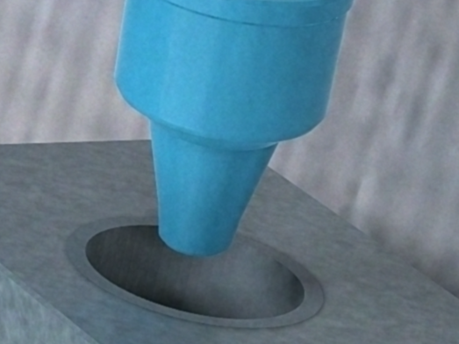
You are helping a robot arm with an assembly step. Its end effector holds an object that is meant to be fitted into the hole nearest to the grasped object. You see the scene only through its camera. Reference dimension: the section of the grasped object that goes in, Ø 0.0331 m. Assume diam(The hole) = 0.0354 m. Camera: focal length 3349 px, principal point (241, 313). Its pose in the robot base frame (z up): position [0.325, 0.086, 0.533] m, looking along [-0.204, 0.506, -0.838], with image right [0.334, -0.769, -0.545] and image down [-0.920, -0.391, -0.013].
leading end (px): (194, 242)
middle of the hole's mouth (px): (195, 270)
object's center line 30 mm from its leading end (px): (225, 67)
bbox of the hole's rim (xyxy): [85, 225, 304, 319]
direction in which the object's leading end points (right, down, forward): [-0.16, 0.89, 0.43]
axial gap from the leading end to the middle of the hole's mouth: 5 mm
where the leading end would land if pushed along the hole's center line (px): (187, 272)

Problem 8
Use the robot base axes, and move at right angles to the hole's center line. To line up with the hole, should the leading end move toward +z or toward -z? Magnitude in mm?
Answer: -z, 2 mm

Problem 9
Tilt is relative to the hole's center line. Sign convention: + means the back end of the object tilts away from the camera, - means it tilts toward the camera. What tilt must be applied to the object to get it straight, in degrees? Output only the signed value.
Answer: +4

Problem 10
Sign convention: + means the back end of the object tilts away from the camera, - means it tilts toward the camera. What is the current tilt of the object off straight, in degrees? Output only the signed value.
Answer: -4

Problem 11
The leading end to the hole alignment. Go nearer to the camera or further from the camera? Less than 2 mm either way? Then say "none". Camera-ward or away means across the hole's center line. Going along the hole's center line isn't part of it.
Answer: none

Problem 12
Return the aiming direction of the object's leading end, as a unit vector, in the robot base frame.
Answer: [-0.96, 0.00, -0.28]

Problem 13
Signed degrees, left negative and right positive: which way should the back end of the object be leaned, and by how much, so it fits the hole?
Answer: +3°

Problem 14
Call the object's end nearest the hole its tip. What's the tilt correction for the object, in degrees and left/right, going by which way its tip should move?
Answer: 3° left
